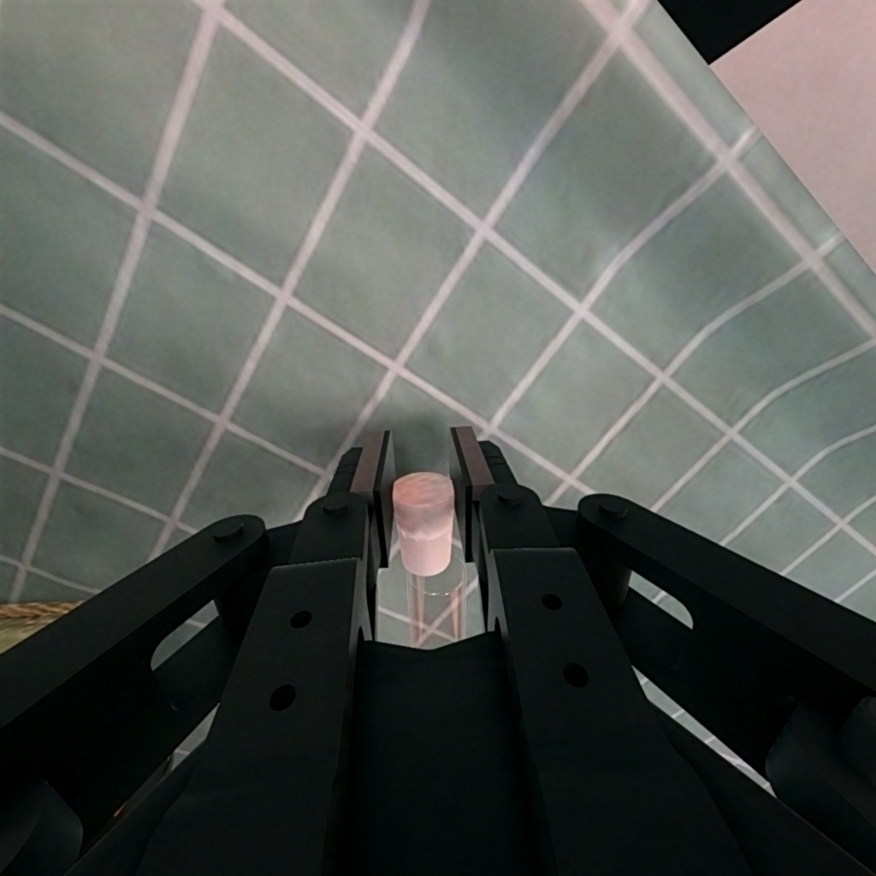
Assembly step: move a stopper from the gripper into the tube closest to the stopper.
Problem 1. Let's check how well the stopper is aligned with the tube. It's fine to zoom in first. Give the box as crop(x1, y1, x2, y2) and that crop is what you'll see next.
crop(310, 420, 510, 620)
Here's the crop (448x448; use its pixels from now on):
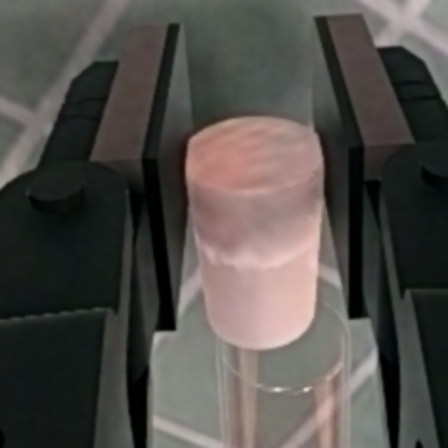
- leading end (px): (261, 312)
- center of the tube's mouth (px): (283, 338)
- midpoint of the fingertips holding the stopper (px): (251, 104)
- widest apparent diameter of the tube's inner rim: 123 px
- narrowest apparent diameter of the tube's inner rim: 90 px
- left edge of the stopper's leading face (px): (207, 314)
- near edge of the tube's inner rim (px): (285, 386)
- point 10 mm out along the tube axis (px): (281, 284)
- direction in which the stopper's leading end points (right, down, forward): [0.02, 0.91, 0.41]
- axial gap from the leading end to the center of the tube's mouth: 2.3 mm
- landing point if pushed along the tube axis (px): (261, 324)
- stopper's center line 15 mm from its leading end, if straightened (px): (257, 229)
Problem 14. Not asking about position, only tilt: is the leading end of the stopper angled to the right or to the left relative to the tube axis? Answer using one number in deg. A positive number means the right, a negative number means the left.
+0.1
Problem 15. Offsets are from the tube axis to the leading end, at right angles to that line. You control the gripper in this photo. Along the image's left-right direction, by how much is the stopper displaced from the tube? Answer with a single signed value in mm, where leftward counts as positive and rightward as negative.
+3.2 mm
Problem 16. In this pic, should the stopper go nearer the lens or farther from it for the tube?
Nearer
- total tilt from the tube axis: 0.2°
